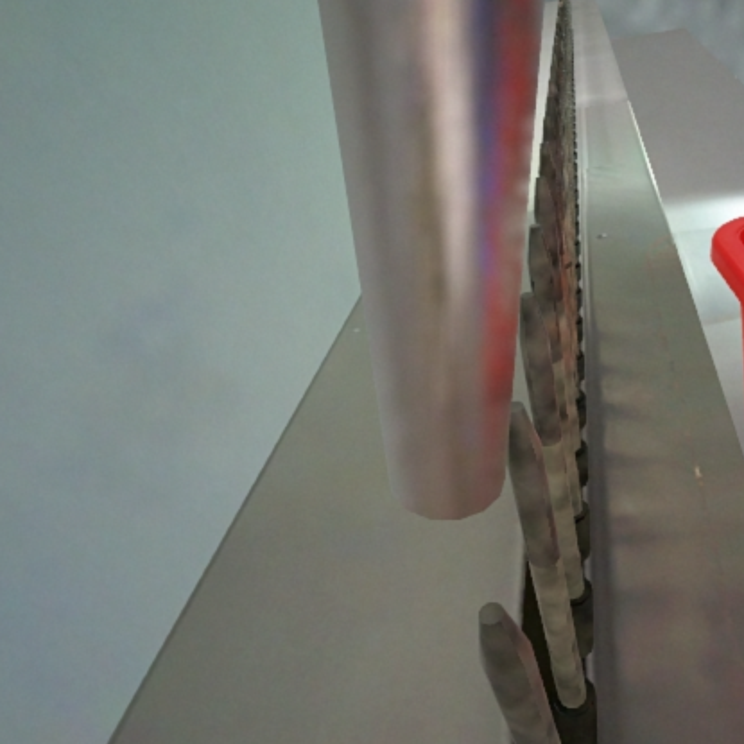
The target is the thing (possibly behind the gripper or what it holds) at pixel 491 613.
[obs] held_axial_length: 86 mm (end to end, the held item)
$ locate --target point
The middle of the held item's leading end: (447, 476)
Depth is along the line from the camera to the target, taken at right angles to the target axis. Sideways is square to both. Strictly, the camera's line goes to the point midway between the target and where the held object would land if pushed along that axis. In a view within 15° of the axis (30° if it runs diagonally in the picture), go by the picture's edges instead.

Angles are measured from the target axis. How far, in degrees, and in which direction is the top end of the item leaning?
11.8° to the right
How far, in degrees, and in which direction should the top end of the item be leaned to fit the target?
11.8° to the left
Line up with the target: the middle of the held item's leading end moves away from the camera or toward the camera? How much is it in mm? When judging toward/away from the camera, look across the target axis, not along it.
3.1 mm away
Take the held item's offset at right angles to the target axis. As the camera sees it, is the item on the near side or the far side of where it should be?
the near side
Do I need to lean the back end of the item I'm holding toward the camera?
No.
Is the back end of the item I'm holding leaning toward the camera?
Yes.
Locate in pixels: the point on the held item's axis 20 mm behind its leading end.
(441, 299)
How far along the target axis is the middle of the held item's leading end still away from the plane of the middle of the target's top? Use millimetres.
31.3 mm
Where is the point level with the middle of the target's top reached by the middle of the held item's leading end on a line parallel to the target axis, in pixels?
(501, 628)
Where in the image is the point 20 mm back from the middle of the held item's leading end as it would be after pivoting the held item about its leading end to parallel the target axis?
(384, 295)
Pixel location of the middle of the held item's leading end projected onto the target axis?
(436, 460)
